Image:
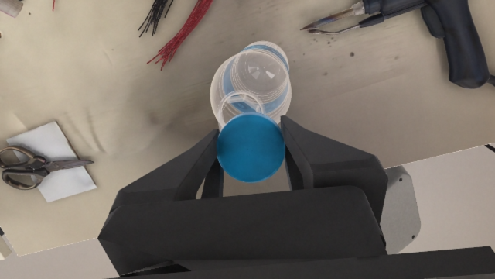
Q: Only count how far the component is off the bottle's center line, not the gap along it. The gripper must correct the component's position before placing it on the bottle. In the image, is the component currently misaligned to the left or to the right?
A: To the right

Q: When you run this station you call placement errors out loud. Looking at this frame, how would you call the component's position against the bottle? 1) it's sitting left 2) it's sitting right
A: 2

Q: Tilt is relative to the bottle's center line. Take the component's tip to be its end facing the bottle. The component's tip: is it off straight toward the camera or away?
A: Away, by 12°.

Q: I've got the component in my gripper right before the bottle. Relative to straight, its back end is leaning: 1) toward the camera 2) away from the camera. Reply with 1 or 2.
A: 1
